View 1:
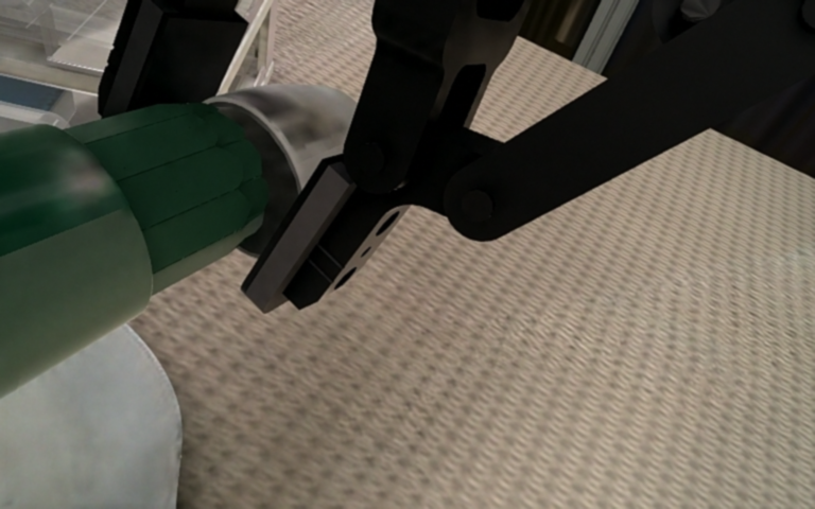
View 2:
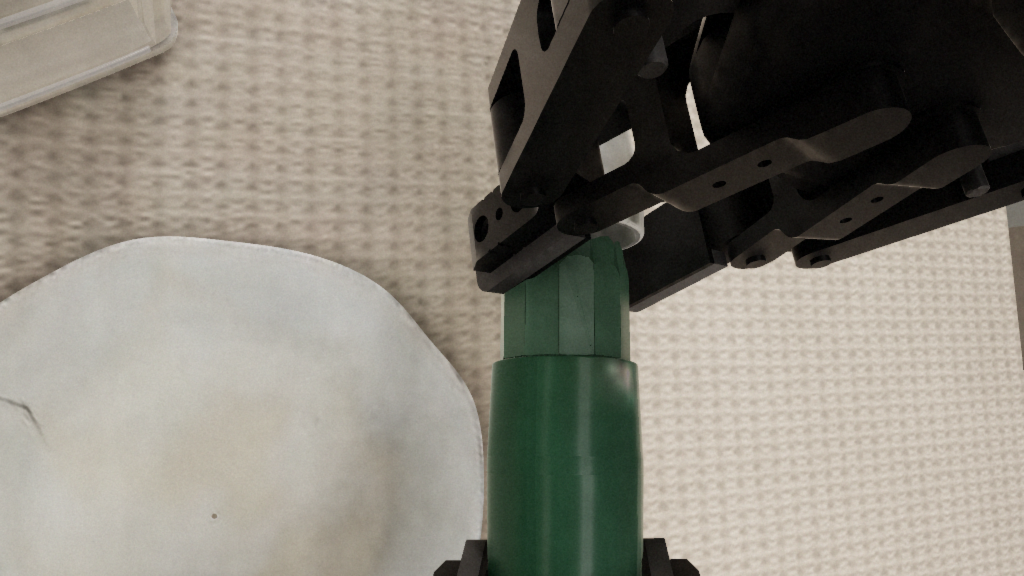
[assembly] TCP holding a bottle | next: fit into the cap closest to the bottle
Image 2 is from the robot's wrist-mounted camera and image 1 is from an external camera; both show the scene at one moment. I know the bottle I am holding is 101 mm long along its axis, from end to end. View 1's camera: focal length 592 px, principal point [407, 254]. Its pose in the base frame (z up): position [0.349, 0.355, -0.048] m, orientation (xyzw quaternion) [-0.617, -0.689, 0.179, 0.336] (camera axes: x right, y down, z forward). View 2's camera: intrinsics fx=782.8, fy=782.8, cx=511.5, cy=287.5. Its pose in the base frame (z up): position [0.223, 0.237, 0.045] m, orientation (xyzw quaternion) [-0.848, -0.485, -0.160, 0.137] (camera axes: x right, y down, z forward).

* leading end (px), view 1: [219, 171]
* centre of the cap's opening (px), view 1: [241, 184]
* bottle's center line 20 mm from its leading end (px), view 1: [139, 203]
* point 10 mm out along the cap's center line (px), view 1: [206, 200]
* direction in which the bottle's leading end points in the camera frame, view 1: [0.54, -0.41, 0.73]
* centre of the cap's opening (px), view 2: [571, 237]
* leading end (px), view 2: [564, 246]
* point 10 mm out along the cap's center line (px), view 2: [571, 274]
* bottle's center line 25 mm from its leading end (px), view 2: [564, 340]
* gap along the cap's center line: 3.5 mm
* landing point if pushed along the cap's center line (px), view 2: [564, 233]
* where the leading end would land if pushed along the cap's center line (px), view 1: [231, 166]

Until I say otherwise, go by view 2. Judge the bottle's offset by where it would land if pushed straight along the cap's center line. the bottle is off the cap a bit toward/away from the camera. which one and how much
toward, 4.0 mm

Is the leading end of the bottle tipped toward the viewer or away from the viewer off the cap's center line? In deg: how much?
0 deg
